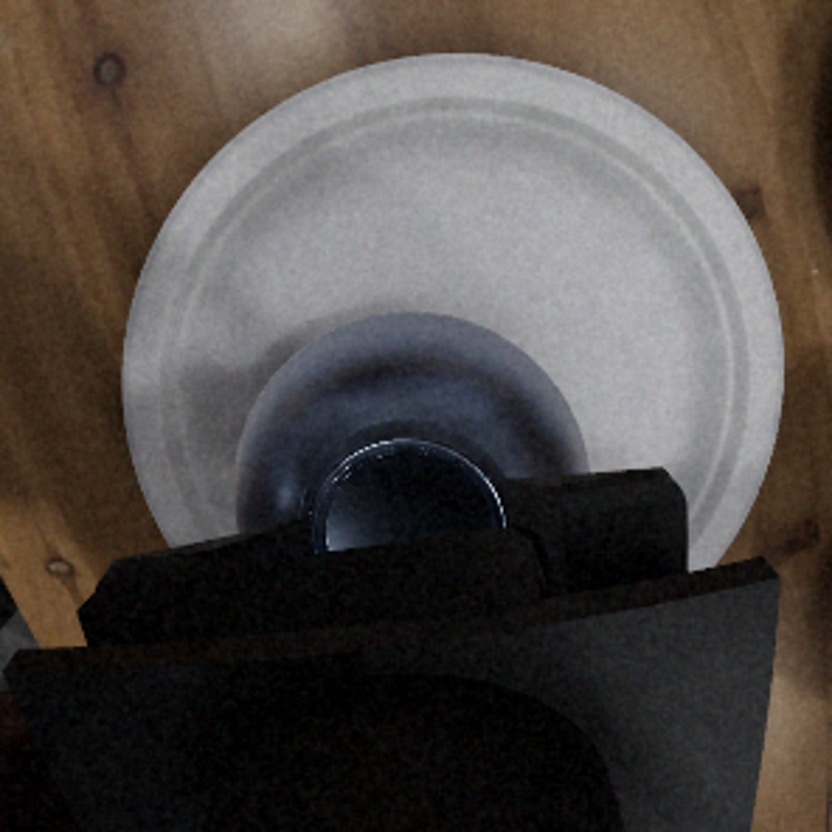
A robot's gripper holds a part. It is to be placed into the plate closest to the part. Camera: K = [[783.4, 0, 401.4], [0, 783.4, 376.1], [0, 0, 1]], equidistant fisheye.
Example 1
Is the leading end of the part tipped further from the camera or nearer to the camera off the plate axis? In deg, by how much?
11.5 degrees further

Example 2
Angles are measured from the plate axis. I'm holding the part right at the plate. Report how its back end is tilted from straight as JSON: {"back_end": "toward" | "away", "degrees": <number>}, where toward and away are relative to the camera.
{"back_end": "toward", "degrees": 11.5}

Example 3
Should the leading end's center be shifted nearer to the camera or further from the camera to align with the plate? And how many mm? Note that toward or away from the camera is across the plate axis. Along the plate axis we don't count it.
18.7 mm nearer

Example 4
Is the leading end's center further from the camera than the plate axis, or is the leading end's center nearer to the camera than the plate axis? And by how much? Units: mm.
18.7 mm further
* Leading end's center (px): (412, 490)
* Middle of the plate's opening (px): (464, 412)
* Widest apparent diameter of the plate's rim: 588 px
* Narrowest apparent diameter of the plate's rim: 567 px
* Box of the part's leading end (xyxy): [238, 311, 587, 654]
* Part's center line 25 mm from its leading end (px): (410, 507)
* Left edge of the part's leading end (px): (239, 508)
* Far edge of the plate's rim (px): (489, 667)

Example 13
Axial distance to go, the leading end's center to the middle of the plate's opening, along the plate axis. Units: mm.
Hard to tell from this far: probably 0 to 27 mm. A closer look would help.
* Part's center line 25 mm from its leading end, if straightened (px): (412, 523)
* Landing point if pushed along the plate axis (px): (411, 471)
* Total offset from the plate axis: 27.2 mm
